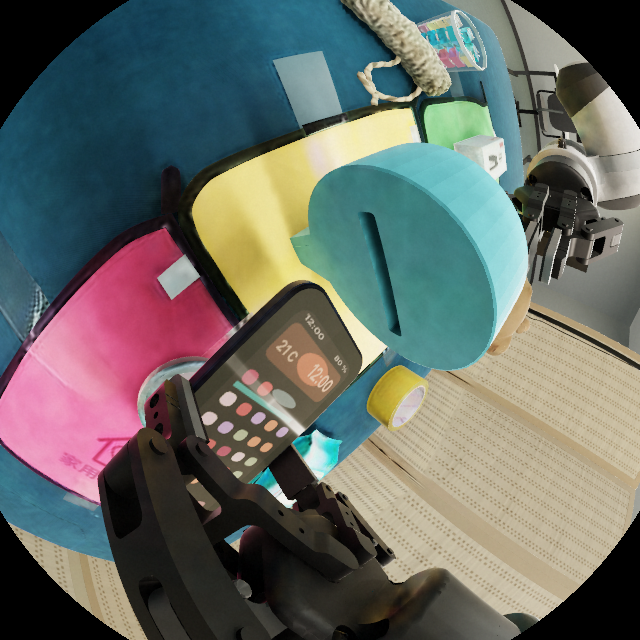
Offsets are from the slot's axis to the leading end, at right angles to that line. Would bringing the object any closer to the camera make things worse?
No

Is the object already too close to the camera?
No

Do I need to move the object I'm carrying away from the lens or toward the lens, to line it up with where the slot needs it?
I need to move it toward the lens.

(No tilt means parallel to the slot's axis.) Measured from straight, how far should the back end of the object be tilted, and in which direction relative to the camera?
4°, toward the camera

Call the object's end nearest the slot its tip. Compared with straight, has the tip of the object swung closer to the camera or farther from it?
closer

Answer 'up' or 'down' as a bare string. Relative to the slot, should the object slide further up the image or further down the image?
up

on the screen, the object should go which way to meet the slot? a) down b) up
b

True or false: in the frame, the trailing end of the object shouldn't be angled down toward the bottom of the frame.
True

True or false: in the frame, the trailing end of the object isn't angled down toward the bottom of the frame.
False

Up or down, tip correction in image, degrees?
Down 6°
